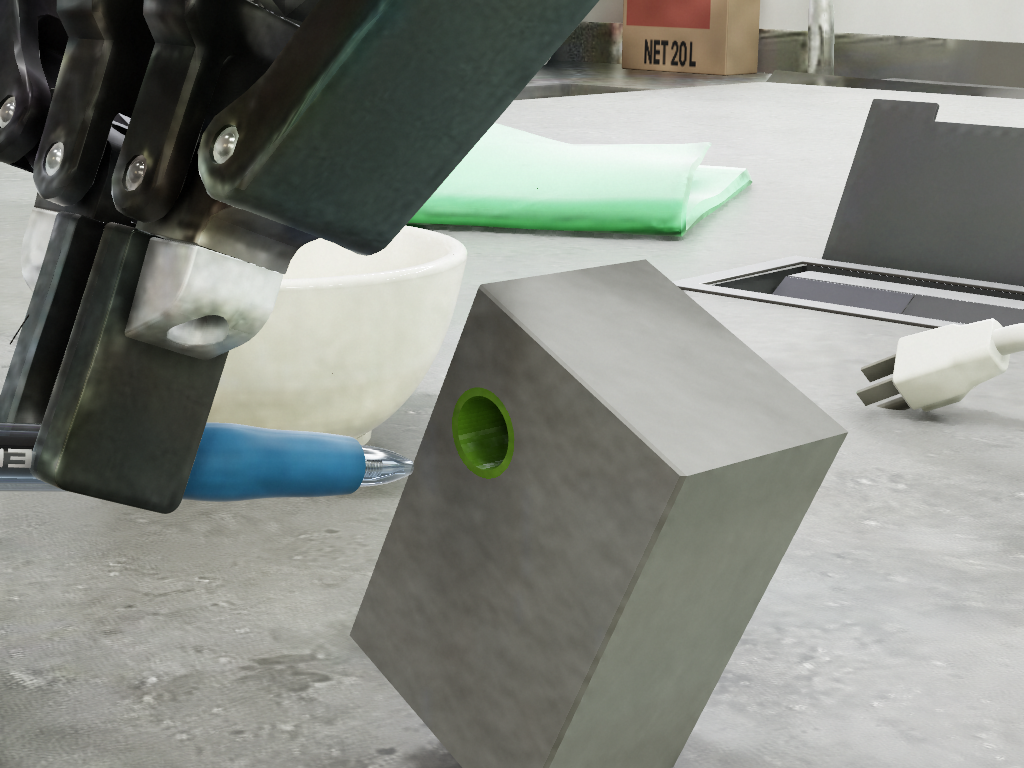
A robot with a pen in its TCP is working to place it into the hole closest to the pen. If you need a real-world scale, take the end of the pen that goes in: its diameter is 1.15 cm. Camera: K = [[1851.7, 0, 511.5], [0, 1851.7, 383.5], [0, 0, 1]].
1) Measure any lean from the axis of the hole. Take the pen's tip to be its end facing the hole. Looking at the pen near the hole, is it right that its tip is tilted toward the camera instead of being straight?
No
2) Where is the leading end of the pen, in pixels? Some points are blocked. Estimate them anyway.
x=408, y=466
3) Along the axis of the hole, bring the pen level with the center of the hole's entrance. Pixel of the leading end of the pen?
x=485, y=448
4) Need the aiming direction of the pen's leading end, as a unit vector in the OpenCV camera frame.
[0.72, 0.05, 0.70]
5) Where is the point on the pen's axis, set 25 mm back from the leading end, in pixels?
x=289, y=463
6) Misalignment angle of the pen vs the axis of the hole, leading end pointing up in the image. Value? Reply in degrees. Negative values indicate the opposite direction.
-10.9
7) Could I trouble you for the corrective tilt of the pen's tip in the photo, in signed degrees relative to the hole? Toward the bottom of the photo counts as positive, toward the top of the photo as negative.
-10.9°
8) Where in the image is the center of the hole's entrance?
x=482, y=433
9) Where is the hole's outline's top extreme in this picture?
x=474, y=396
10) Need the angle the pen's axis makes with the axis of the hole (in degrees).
11.4
